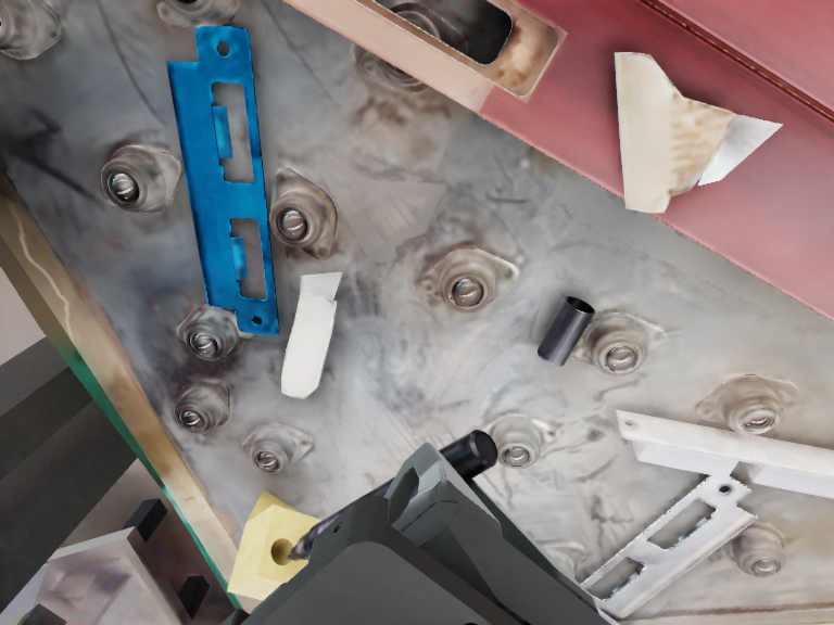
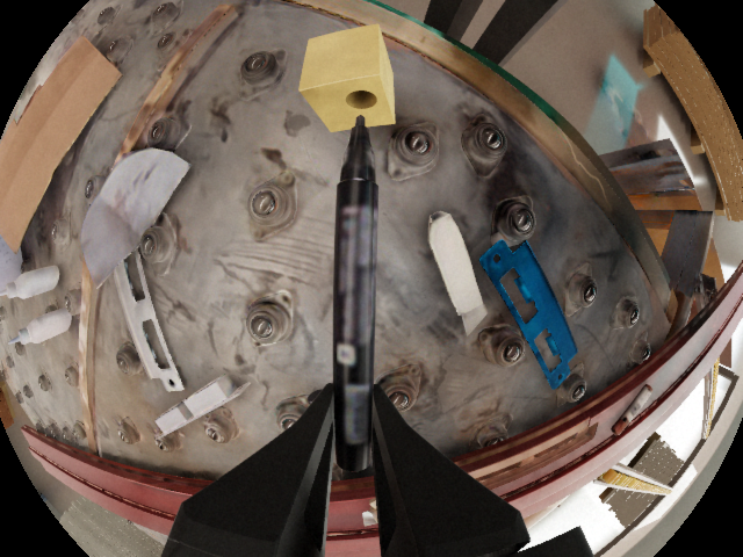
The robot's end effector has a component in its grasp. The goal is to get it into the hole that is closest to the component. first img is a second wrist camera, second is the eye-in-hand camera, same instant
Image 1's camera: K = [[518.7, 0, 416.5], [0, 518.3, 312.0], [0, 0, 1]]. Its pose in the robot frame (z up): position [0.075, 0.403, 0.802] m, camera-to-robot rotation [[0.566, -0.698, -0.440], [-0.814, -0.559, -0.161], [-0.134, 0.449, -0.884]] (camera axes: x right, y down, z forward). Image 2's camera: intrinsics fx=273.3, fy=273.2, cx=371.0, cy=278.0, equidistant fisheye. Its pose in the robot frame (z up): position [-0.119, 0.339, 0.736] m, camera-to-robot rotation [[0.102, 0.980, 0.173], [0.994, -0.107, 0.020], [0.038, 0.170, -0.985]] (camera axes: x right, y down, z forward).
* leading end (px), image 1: (289, 558)
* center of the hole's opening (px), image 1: (282, 551)
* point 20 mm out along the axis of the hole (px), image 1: (300, 541)
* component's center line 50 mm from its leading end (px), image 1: (344, 526)
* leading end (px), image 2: (360, 115)
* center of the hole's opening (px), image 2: (361, 100)
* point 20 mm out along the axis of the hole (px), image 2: (360, 136)
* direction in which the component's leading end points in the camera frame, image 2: [0.02, -1.00, -0.02]
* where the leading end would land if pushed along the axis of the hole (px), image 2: (361, 89)
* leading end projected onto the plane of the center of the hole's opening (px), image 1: (276, 564)
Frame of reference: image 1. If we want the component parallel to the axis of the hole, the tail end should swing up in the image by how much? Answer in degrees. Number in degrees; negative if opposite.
-0.8
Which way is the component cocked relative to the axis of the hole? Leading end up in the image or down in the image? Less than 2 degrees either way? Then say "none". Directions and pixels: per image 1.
none
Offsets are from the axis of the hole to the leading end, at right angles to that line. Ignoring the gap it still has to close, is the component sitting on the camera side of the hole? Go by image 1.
Yes
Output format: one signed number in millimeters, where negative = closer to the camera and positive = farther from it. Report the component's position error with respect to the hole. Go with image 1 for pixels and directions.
-5.9
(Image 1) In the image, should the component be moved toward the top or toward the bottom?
Top
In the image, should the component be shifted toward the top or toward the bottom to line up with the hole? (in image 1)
Toward the top
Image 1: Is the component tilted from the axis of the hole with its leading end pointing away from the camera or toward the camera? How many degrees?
toward, 3.0 degrees
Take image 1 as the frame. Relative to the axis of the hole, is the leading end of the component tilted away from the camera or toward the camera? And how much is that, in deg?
toward, 3.0 degrees
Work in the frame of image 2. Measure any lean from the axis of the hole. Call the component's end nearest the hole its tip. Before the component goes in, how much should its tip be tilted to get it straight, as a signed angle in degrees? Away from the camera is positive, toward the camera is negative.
+2.9°
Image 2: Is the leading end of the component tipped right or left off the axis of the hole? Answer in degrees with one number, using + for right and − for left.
+1.1
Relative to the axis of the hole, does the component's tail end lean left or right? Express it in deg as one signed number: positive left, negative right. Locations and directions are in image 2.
+1.1
